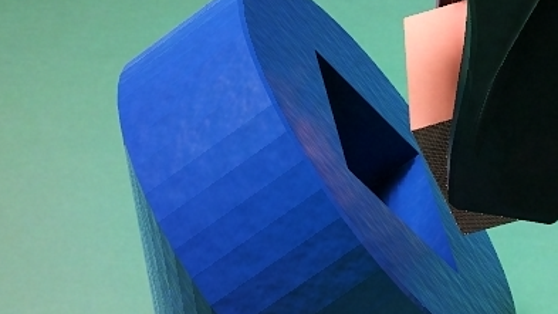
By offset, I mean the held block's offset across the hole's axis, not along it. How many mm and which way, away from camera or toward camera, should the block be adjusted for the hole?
3.3 mm toward the camera.

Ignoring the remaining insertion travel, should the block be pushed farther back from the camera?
No.

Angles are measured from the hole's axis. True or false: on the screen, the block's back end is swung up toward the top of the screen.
False
